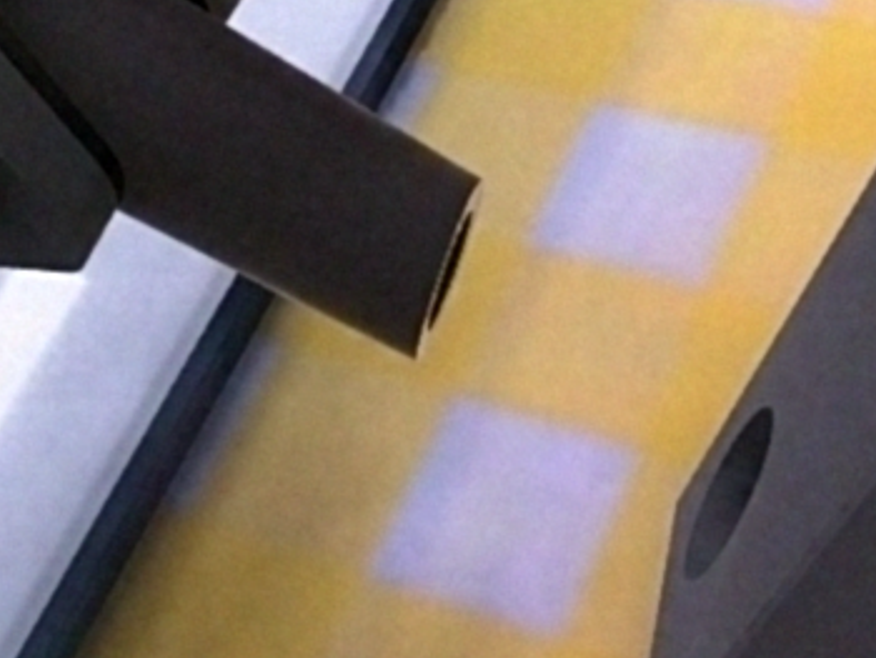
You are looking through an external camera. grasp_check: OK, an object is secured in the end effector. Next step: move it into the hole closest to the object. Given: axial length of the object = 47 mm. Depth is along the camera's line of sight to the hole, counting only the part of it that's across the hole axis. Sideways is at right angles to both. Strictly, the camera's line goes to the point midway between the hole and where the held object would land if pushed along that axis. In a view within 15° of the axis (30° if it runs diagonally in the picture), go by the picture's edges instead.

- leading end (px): [454, 273]
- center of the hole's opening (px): [726, 494]
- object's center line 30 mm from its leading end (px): [56, 58]
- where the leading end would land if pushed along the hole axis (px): [754, 421]
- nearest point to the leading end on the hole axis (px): [422, 351]
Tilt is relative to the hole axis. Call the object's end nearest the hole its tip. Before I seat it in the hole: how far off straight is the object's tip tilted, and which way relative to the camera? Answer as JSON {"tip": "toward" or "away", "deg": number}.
{"tip": "away", "deg": 5}
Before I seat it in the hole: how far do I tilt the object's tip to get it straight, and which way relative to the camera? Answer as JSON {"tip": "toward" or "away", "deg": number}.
{"tip": "toward", "deg": 5}
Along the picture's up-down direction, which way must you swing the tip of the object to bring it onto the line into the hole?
Upward
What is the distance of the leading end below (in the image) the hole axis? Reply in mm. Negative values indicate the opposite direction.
-6.6
